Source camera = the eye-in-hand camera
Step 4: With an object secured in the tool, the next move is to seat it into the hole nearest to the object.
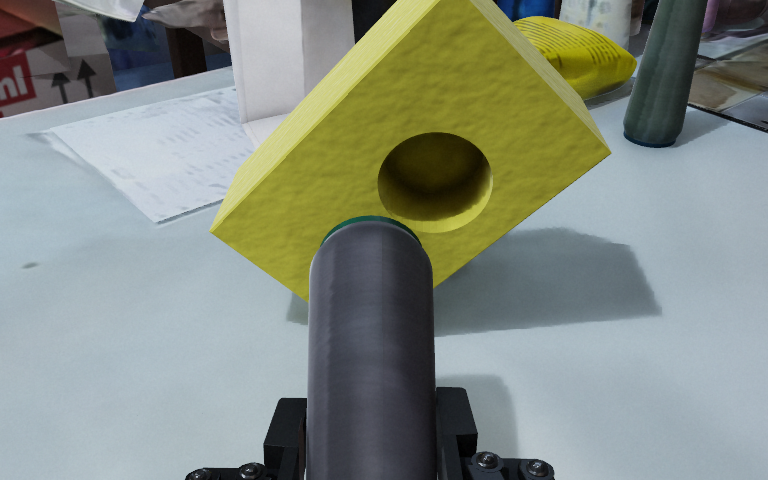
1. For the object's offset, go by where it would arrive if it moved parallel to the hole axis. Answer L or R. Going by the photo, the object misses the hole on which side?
L

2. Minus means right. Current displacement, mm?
21 mm

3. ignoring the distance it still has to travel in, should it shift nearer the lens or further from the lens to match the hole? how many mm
nearer the lens, 8 mm

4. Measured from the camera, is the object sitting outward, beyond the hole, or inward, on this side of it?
Outward

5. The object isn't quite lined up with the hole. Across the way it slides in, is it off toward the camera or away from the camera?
away

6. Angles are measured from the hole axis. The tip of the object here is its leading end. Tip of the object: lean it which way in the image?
Right

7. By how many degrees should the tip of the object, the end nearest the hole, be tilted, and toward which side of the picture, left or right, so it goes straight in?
3° to the right
